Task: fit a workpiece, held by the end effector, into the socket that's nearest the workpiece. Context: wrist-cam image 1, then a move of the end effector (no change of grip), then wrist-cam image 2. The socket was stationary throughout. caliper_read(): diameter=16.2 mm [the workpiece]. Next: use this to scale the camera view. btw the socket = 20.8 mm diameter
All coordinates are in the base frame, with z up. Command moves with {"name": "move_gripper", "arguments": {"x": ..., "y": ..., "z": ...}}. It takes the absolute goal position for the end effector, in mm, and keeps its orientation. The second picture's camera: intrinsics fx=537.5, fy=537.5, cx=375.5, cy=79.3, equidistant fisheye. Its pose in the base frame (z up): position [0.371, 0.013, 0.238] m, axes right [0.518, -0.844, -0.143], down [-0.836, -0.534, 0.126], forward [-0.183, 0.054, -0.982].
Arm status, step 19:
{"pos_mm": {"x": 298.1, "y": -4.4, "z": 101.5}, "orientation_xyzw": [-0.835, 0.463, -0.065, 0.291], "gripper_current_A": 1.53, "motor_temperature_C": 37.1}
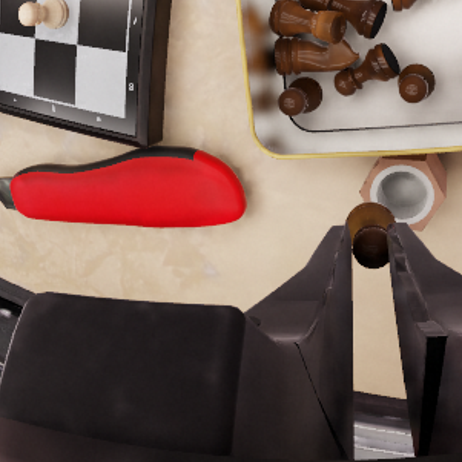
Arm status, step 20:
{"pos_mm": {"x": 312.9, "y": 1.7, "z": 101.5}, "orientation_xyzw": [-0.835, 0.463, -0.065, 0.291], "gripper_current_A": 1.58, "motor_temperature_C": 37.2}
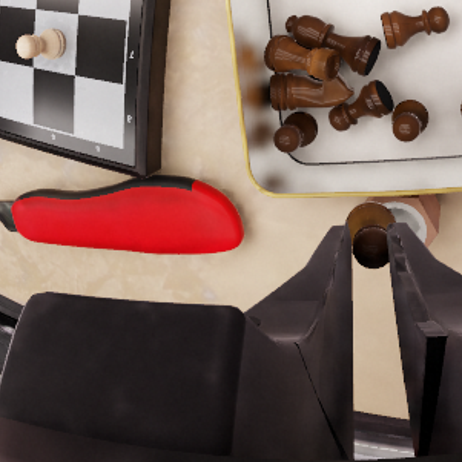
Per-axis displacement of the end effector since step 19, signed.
{"x": 14.8, "y": 6.1, "z": 0.0}

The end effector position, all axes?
{"x": 312.9, "y": 1.7, "z": 101.5}

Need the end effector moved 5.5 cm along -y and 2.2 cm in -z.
{"name": "move_gripper", "arguments": {"x": 312.9, "y": -53.3, "z": 79.5}}
